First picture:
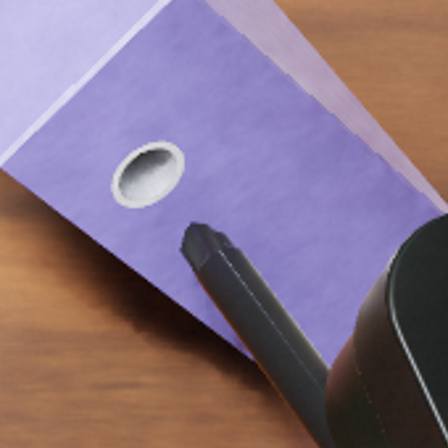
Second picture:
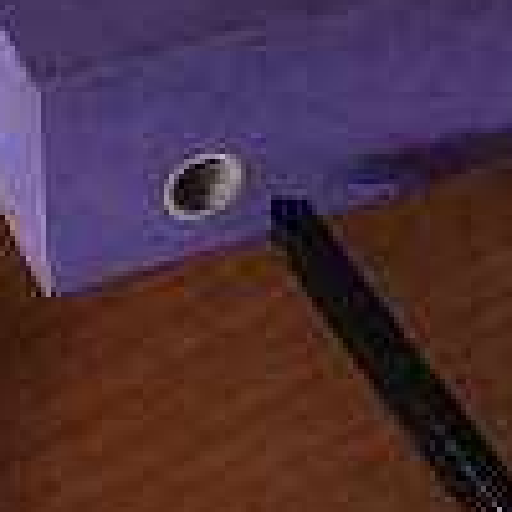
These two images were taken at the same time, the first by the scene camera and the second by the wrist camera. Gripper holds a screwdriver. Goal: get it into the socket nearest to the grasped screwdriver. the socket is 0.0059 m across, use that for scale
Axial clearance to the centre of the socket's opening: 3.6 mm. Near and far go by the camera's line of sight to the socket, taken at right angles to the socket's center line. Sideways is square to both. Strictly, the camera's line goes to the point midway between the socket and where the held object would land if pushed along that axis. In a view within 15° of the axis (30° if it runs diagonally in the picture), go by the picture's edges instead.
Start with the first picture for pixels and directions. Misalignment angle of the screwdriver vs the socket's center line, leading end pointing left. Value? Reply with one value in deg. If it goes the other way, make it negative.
-1
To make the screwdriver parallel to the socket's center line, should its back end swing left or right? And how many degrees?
1° right
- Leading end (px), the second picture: [275, 202]
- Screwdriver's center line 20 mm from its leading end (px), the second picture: [395, 367]
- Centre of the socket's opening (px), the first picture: [148, 174]
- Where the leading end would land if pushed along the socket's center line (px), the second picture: [257, 175]
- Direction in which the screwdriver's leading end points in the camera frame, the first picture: [-0.46, -0.65, 0.61]
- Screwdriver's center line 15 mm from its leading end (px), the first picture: [269, 333]
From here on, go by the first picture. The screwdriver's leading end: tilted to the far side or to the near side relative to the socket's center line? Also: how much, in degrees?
2° to the near side
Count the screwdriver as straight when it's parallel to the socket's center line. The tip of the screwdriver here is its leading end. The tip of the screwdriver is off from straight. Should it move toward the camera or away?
away
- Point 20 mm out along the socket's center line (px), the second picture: [310, 347]
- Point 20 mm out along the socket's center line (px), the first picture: [254, 310]
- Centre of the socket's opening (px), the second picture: [203, 185]
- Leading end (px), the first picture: [191, 226]
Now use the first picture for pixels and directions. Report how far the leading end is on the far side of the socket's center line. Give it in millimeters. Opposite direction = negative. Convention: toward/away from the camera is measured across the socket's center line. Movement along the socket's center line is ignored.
5
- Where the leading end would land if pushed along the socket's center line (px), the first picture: [173, 203]
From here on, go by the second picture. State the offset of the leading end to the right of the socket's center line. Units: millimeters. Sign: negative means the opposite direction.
4
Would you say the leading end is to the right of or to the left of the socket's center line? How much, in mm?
4 mm right
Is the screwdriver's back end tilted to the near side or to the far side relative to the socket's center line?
Far side
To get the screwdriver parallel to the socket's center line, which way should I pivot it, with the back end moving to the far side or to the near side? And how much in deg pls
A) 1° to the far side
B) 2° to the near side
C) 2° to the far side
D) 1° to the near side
B
